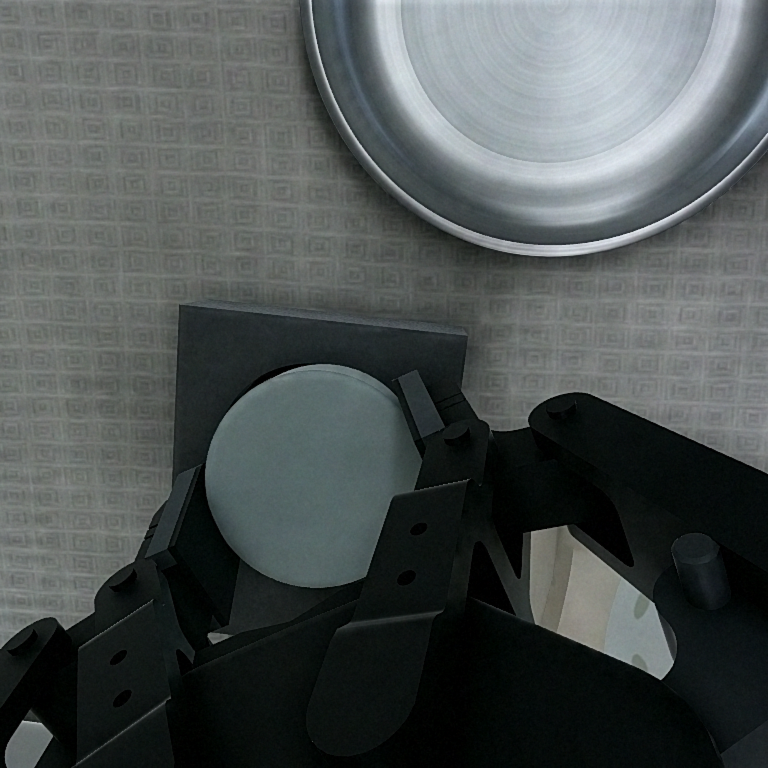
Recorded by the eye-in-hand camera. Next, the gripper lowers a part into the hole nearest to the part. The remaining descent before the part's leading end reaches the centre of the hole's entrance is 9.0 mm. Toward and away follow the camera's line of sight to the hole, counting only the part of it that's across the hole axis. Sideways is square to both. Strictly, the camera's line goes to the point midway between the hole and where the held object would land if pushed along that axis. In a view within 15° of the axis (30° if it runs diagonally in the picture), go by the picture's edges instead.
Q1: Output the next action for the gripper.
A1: Tilt the part's tail end 6° farther from the camera, pivoting on its leading end. Move the part 3.7 mm left and 4.1 mm farther from the camera. Then push it straight in.
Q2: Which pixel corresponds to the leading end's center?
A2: (324, 460)
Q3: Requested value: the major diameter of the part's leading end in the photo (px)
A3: 194 px
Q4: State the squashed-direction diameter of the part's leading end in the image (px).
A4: 189 px
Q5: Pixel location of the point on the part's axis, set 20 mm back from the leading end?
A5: (316, 479)
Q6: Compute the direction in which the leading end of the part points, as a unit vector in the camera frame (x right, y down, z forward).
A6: [0.01, -0.10, 1.00]
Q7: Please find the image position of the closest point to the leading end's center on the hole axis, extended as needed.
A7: (305, 467)
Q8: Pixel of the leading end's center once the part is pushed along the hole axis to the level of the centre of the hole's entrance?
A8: (329, 451)
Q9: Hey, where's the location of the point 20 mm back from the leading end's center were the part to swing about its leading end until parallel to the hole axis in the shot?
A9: (312, 487)
